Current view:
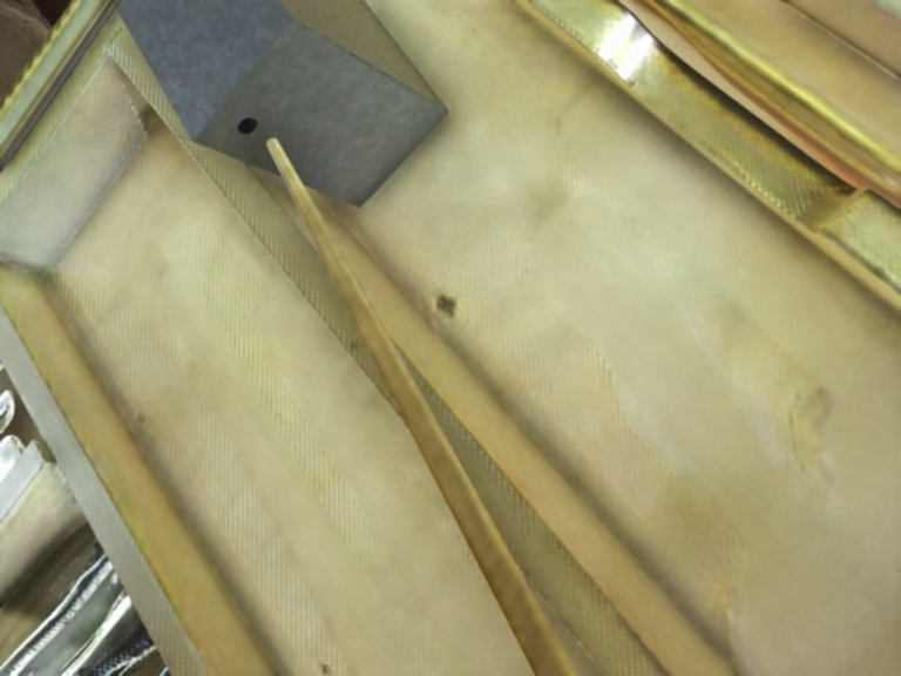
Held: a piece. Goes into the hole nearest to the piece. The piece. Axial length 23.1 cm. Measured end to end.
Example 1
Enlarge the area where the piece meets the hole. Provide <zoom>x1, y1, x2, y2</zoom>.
<zoom>190, 70, 370, 250</zoom>
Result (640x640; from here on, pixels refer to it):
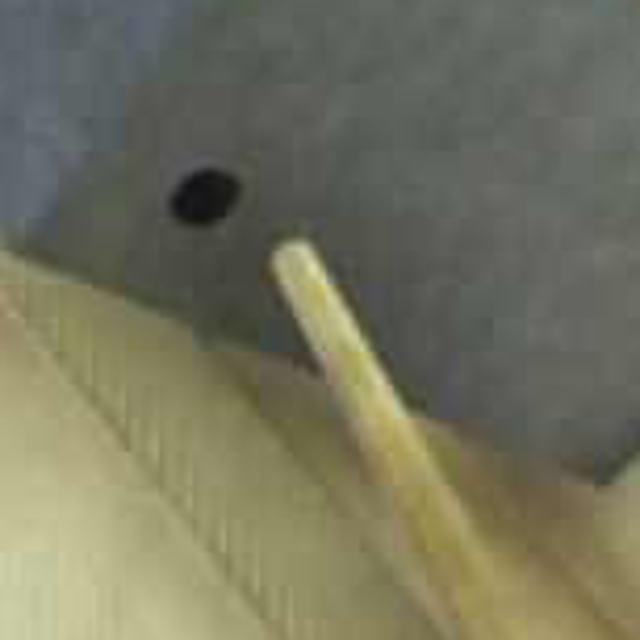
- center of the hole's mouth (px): (204, 198)
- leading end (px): (292, 256)
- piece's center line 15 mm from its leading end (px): (371, 405)
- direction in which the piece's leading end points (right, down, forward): [-0.45, -0.77, 0.45]
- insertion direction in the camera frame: [-0.49, -0.74, 0.45]
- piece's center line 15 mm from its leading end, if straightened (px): (381, 399)
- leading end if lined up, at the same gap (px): (261, 290)
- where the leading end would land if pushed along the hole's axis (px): (234, 164)
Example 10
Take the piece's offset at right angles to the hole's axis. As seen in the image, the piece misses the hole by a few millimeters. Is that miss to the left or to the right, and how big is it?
To the right, 3.1 mm
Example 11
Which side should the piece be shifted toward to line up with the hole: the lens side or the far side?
the far side
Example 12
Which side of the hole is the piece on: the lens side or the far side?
the lens side
